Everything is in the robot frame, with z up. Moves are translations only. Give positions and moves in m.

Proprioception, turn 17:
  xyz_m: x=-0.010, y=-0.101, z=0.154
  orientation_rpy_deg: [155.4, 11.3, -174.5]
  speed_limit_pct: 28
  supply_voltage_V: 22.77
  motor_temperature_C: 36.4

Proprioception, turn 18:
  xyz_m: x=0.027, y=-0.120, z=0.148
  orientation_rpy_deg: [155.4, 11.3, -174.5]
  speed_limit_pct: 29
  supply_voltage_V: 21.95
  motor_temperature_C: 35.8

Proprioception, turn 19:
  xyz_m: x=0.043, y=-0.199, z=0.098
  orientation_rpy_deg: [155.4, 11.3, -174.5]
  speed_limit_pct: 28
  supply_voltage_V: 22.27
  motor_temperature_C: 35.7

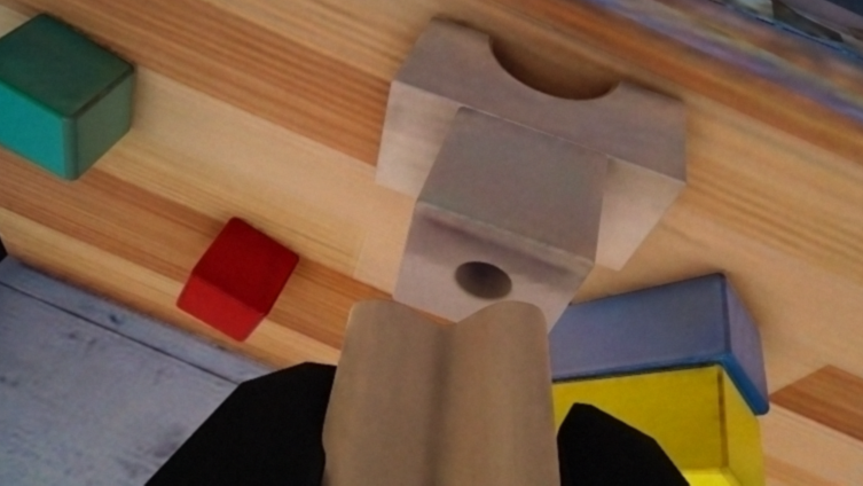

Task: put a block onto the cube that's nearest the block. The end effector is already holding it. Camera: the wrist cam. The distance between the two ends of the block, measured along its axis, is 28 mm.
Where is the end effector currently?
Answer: x=0.043, y=-0.199, z=0.098
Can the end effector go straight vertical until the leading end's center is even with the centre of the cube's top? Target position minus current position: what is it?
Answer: x=0.000, y=0.000, z=-0.024
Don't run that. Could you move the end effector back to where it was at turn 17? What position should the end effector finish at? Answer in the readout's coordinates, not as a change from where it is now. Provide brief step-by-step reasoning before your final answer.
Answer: Now at x=0.043, y=-0.199, z=0.098
Move by x=-0.053, y=0.098, z=0.056
x: 0.043 - 0.053 = -0.010
y: -0.199 + 0.098 = -0.101
z: 0.098 + 0.056 = 0.154
Answer: x=-0.010, y=-0.101, z=0.154
